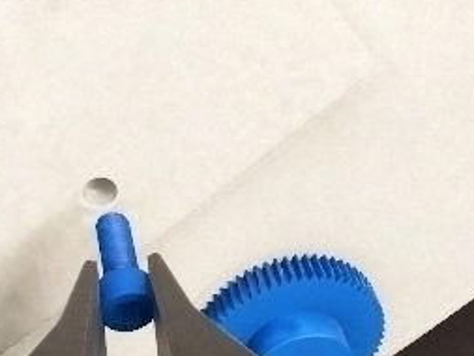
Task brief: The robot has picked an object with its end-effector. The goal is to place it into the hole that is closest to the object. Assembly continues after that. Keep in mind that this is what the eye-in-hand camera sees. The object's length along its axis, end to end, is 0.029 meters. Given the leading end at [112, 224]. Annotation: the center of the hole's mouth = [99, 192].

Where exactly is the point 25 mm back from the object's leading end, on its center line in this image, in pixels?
[126, 301]
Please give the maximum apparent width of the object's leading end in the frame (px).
34 px
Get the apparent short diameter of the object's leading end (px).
25 px
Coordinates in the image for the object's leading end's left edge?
[95, 227]
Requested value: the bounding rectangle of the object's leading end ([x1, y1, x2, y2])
[95, 211, 129, 237]
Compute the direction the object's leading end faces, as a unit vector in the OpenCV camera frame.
[-0.07, -0.59, 0.81]
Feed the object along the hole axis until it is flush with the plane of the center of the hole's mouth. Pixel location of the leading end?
[105, 180]
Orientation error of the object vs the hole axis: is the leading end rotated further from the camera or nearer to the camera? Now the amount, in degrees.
nearer, 5°
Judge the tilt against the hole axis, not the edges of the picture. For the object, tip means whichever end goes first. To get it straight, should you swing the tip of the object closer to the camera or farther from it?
farther
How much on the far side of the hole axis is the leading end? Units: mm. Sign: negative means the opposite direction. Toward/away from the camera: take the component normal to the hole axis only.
-3.3
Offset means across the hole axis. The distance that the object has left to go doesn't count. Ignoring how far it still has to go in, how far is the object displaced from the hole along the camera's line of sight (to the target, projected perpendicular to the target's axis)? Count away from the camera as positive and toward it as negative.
-3.3 mm
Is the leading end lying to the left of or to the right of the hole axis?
right
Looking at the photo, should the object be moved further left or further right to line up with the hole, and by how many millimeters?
Further left, 1.8 mm
